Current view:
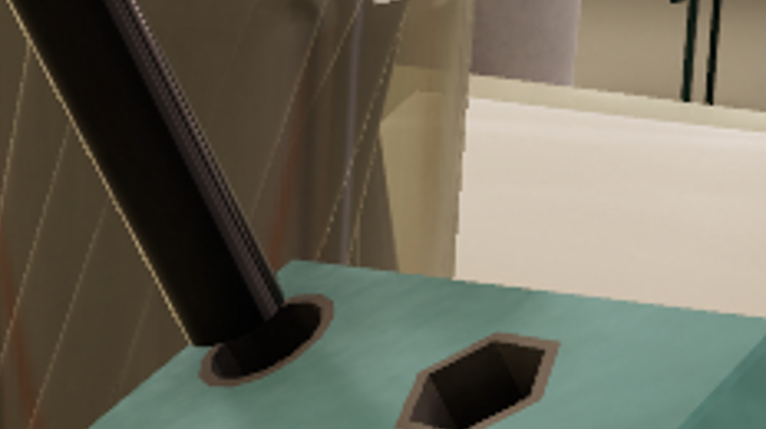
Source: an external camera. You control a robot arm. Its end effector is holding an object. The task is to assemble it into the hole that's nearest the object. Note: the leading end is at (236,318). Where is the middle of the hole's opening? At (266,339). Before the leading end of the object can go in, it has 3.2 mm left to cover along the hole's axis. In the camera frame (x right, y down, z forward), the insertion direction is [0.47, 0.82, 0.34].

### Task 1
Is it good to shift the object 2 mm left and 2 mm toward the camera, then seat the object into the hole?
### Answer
No. That move goes the wrong way. Tilt the object's tail end 3.0° left and 3.3° toward the camera, pivoting on its leading end. Shift the object 2 mm right and 2 mm toward the camera. Then push it straight in.
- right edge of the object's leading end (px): (284,293)
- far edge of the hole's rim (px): (253,318)
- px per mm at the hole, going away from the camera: 3.7
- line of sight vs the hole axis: 66.3°
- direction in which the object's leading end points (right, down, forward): [0.43, 0.86, 0.29]
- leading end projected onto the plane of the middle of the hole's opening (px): (250,342)
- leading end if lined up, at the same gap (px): (252,315)
